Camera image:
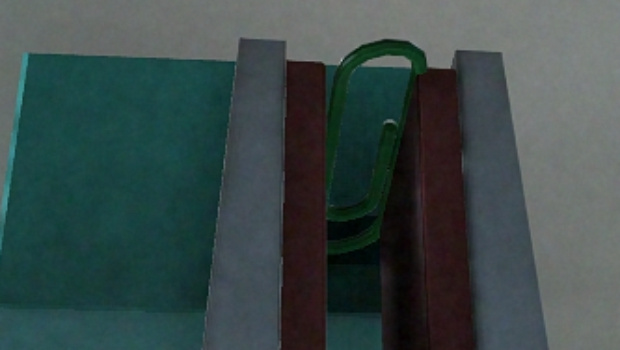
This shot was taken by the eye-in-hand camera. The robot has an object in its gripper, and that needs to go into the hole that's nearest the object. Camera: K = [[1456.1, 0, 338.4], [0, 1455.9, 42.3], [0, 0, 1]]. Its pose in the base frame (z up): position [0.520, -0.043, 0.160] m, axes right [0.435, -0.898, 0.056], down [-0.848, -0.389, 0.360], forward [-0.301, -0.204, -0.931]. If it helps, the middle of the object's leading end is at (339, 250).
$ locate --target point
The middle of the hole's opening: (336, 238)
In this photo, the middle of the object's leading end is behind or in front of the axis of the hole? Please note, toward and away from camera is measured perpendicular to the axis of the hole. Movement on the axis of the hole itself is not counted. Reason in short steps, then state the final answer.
Leading end at (339, 250), hole at (336, 238)
Gap along the axis ≈ 1.1 mm
Pushed straight in, it lands at (337, 256)
Its miss has a component of 17.2 px toward the viewer
Scale that way ≈ 9.93 px/mm
Offset = 17.2 / 9.93 = 1.7 mm
Final answer: In front
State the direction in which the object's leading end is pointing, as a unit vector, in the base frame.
[-0.80, -0.31, -0.52]
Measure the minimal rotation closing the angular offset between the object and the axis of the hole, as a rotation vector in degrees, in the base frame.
[0, -1, 1]
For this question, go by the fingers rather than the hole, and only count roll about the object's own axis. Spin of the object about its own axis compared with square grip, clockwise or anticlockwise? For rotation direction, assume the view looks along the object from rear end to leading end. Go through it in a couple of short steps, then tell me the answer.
Across its leading end, its midline runs from (305, 254) to (372, 246)
Square in the fingers, that would run from (305, 248) to (372, 251)
So it's rolled about 11° anticlockwise
Final answer: Anticlockwise
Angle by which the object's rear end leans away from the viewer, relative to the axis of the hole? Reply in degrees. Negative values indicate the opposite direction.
1
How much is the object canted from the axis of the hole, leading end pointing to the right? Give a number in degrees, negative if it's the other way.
0
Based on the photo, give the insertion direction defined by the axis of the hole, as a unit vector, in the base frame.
[-0.78, -0.32, -0.54]
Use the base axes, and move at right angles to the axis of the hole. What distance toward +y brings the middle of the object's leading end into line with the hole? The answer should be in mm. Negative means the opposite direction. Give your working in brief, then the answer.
Move to the right ≈ -0.4 mm, along [0.29, -0.95, 0.14]
Move away from the viewer ≈ 1.7 mm, along [0.55, 0.05, -0.83]
y: -0.4 × -0.95 + 1.7 × 0.05 = 0.5 mm
Final answer: 0.5
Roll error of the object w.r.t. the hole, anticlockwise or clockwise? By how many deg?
Anticlockwise, 11°
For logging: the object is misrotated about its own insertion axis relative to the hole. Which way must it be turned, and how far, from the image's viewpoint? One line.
clockwise 11 degrees
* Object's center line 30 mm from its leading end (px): (378, 43)
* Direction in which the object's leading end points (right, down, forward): [-0.10, 0.61, 0.79]
